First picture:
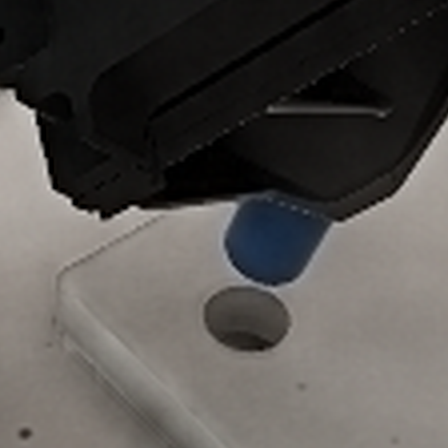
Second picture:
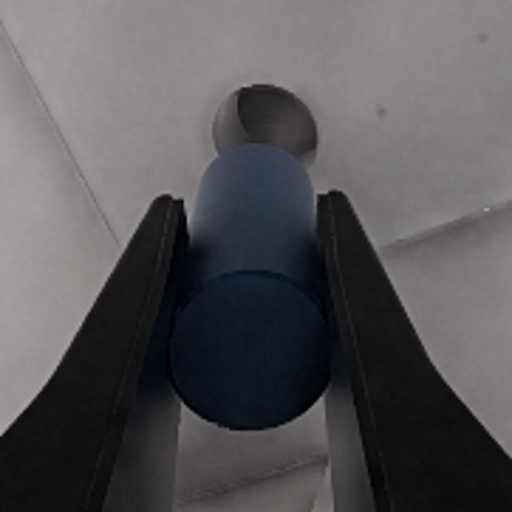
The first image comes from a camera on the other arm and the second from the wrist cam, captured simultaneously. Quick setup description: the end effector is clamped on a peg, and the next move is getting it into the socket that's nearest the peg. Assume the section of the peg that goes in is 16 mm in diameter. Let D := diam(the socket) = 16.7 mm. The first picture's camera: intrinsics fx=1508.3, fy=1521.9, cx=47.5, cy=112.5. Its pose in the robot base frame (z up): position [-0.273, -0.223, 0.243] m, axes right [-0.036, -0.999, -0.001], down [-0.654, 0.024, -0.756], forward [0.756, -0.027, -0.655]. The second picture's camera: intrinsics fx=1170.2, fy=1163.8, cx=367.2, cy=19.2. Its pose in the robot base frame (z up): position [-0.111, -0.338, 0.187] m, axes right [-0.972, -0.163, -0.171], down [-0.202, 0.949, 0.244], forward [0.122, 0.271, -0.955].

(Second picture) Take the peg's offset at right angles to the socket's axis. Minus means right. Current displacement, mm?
-5.1 mm
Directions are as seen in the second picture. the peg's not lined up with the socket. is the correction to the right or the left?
to the left
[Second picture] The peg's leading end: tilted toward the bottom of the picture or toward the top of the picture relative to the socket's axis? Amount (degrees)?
down, 6 deg
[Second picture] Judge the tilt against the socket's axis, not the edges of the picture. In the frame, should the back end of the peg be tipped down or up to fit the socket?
down
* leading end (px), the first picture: (265, 248)
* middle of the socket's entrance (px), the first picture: (246, 317)
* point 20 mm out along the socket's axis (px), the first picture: (255, 245)
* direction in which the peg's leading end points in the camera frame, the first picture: [-0.16, 0.58, 0.80]
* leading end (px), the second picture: (255, 200)
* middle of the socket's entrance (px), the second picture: (264, 136)
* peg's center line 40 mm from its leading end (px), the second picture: (252, 314)
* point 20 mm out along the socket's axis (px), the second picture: (228, 184)
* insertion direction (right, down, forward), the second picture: [0.17, -0.24, 0.95]
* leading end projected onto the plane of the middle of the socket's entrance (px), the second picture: (296, 138)
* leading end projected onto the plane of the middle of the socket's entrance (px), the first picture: (254, 337)
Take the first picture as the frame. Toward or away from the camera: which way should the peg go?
Away from the camera
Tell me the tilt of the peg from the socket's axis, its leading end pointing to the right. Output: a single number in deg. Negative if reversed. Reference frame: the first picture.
-12
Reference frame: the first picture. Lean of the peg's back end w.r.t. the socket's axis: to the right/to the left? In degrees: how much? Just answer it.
right, 12 deg
